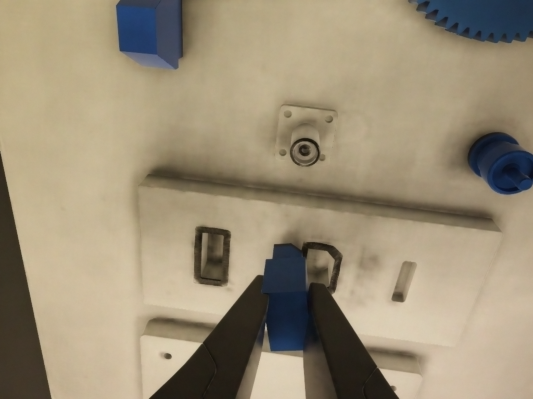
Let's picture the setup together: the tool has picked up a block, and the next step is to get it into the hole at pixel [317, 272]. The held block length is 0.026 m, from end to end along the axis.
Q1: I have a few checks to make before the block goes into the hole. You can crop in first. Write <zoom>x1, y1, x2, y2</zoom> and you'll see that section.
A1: <zoom>200, 190, 360, 350</zoom>
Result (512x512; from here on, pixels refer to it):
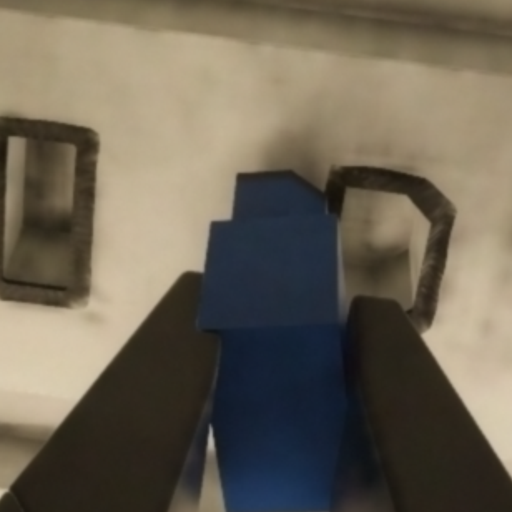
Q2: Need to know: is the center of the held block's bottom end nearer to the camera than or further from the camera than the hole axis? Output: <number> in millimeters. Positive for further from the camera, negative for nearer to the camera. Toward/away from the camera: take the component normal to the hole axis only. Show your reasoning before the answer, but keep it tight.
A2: Leading end at (288, 241), hole at (376, 262)
Gap along the axis ≈ 3.4 mm
Pushed straight in, it lands at (289, 222)
Its miss has a component of 37.3 px nearer to the camera
Scale that way ≈ 7.73 px/mm
Offset = 37.3 / 7.73 = 4.8 mm
Answer: -4.8
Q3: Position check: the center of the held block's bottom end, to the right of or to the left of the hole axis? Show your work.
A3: Leading end at (288, 241), hole at (376, 262)
Gap along the axis ≈ 3.4 mm
Pushed straight in, it lands at (289, 222)
Its miss has a component of 87.4 px to the left
Scale that way ≈ 9.47 px/mm
Offset = 87.4 / 9.47 = 9.2 mm
Answer: left
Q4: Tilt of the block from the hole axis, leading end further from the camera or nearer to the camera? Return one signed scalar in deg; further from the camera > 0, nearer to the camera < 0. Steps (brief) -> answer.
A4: If it were straight, the block would be seen about 36° from end-on
It's seen about 36° from end-on
Its rear end leans 36 - 36 = 0°
Answer: 0
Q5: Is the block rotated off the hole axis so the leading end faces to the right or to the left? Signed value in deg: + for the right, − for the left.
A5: -1
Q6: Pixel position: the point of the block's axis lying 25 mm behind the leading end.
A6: (280, 412)
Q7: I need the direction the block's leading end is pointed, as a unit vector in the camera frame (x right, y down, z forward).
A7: [0.08, -0.45, 0.89]
